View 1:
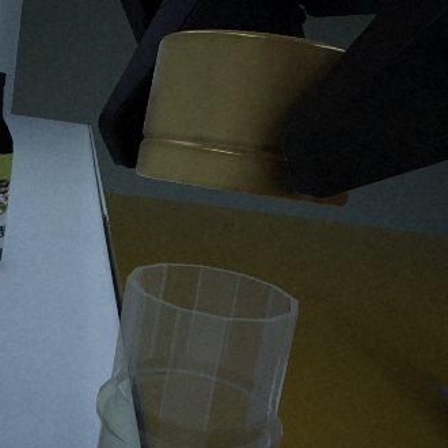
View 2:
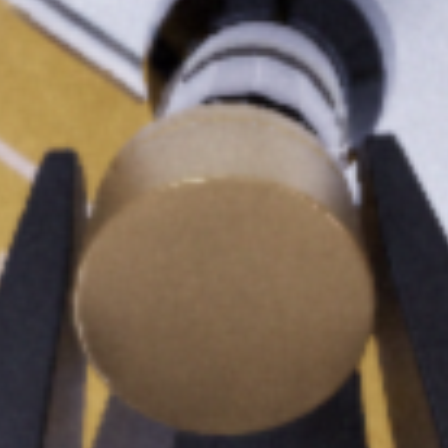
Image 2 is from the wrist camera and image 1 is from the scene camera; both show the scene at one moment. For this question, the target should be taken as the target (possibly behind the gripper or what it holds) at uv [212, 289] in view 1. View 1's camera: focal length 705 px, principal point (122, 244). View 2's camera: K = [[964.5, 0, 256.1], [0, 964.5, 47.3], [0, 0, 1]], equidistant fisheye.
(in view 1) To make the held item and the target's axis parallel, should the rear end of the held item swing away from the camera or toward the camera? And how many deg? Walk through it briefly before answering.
If it were straight, the held item would be seen about 82° from end-on
It's seen about 89° from end-on
Its rear end leans 89 - 82 = 7° away from the camera, so its leading end points toward the camera
Answer: toward, 7 degrees
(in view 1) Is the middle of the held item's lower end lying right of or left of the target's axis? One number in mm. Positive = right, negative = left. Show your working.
Leading end at (239, 190), target at (212, 289)
Gap along the axis ≈ 19.3 mm
Pushed straight on, it lands at (219, 292)
Its miss has a component of 7.3 px right
Scale that way ≈ 5.44 px/mm
Offset = 7.3 / 5.44 = 1.3 mm
Answer: 1.3
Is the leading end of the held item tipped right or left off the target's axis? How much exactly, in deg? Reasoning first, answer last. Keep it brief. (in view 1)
Leading end at (239, 190)
20 mm back along its center line: (257, 76)
If it were straight, that would be at (260, 75)
The difference has a component of 2.4 px left
At about 5.85 px/mm, that's 2.4 / 5.85 = 0.4 mm
Its rear end leans asin(0.4 / 20) = 1° that way, so its leading end points right
Answer: right, 1 degree
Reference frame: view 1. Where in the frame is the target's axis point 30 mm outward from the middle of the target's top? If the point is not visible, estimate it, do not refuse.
(242, 128)
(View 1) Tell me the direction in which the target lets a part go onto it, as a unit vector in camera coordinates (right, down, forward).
[-0.14, 0.96, 0.25]
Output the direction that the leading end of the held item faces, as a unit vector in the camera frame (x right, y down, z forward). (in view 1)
[-0.15, 0.98, 0.12]
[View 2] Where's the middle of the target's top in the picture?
(243, 181)
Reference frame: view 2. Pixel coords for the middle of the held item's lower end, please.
(224, 227)
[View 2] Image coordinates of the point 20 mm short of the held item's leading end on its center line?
(230, 300)
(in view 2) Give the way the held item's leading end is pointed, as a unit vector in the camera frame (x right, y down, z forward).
[-0.06, -0.28, 0.96]
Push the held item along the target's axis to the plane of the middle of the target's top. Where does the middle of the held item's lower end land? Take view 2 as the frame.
(233, 182)
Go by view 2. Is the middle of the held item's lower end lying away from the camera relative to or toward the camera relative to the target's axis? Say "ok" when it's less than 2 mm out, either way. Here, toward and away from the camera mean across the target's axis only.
ok
